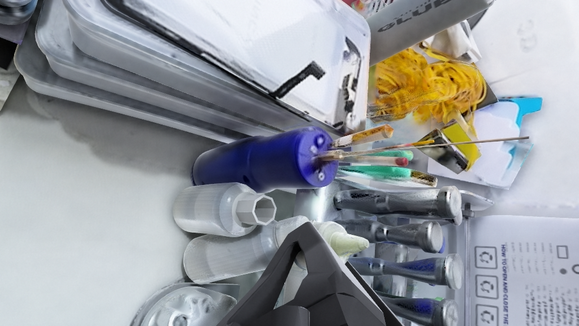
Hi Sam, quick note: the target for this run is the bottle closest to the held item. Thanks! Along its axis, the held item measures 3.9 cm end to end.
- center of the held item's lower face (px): [305, 247]
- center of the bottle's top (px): [264, 209]
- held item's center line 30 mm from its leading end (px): [350, 243]
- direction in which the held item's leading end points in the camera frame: [-0.64, 0.25, 0.72]
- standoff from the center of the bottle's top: 31.0 mm
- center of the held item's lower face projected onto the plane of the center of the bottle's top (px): [269, 242]

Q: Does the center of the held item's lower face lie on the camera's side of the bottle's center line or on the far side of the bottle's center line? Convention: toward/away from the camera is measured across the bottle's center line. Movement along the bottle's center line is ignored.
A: far side

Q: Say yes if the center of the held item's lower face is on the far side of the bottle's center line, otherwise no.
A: yes

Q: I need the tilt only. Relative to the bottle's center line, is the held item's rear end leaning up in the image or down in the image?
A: up

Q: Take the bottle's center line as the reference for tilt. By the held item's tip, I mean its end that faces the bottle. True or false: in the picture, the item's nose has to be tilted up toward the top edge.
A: True
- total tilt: 9°
